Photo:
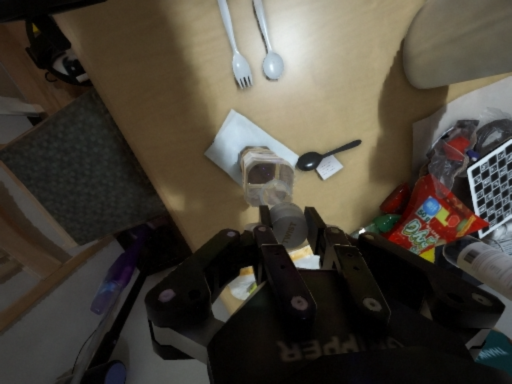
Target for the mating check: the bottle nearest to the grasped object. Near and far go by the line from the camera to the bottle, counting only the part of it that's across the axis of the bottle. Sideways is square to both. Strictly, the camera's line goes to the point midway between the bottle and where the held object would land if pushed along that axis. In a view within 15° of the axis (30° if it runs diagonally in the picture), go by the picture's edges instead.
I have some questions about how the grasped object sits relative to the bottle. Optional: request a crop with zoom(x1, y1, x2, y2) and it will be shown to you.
zoom(240, 180, 340, 280)
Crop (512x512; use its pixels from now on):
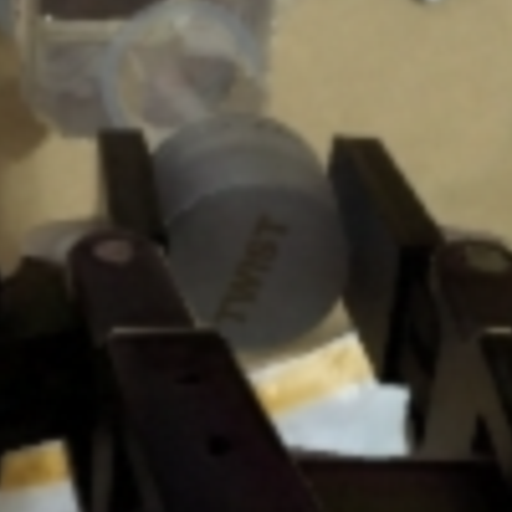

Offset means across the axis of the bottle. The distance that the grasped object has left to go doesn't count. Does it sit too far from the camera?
Yes.

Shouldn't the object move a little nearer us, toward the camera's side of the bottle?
Yes
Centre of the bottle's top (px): (201, 114)
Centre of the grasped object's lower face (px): (231, 201)
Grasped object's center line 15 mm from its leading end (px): (245, 249)
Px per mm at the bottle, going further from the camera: 5.0
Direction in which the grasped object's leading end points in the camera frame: [-0.01, -0.36, 0.93]
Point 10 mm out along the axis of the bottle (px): (214, 135)
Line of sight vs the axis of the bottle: 25°
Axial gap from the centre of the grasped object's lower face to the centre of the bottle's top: 22 mm
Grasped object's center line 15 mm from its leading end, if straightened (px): (255, 245)
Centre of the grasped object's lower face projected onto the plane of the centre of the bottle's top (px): (201, 147)
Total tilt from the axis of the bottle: 6°
